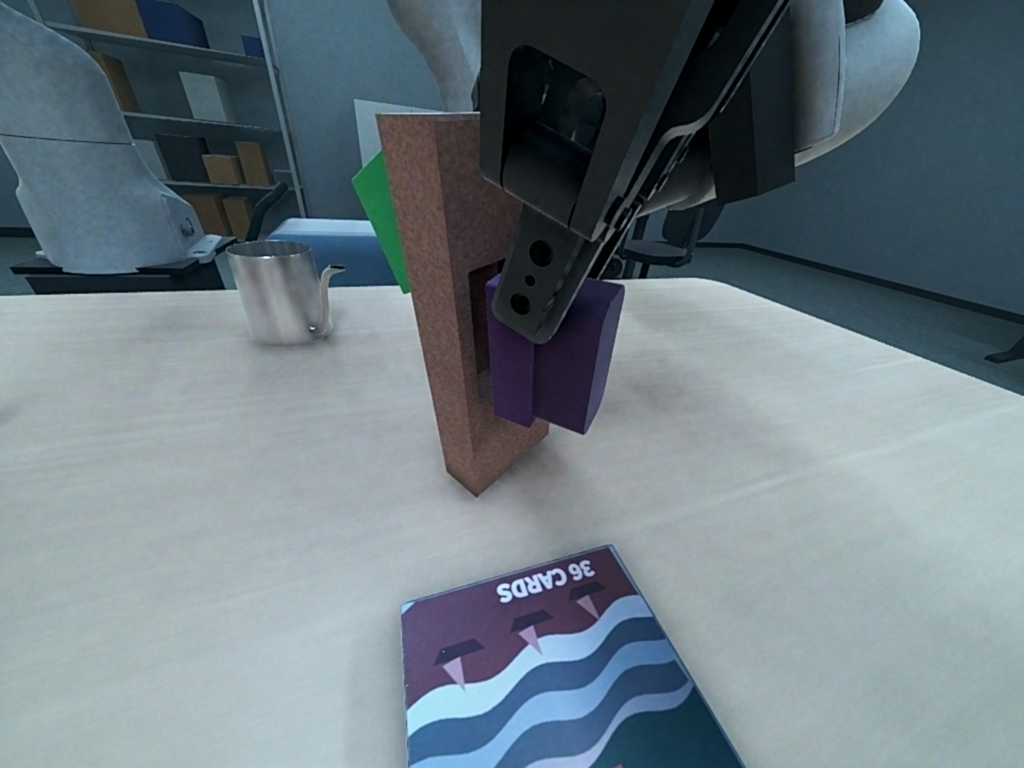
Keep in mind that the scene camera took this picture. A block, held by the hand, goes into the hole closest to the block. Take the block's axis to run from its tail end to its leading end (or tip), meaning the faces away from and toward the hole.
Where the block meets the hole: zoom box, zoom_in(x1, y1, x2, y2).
zoom_in(330, 200, 660, 530)
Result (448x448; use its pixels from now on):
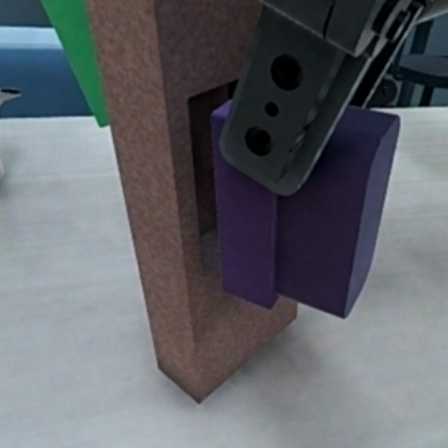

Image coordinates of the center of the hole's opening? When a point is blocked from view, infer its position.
(234, 180)

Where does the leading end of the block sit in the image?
(243, 189)

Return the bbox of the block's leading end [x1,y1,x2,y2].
[210, 73, 268, 293]

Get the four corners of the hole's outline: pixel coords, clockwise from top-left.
(187, 97), (269, 67), (265, 236), (202, 279)

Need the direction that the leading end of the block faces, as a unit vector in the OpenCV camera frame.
[-0.88, -0.30, 0.38]

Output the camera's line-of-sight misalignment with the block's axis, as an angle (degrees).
65°

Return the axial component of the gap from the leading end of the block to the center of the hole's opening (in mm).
6.3 mm

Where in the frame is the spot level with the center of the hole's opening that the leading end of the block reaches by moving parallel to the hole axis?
(229, 182)

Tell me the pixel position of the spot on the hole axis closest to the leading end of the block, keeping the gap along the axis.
(248, 187)

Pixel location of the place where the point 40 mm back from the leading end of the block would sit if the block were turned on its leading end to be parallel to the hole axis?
(353, 242)

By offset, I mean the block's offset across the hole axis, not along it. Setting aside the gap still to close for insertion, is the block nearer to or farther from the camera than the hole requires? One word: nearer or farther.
nearer

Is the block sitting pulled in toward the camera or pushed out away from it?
Pulled in toward the camera, 1.8 mm.

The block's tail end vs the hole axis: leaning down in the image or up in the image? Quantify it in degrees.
Up, 9°

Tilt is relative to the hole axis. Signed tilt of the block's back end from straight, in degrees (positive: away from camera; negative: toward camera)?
+11°

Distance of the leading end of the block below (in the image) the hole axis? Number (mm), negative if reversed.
1.4

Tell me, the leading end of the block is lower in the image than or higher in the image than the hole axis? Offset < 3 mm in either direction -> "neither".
neither

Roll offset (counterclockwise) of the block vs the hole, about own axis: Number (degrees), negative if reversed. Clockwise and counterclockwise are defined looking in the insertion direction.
1
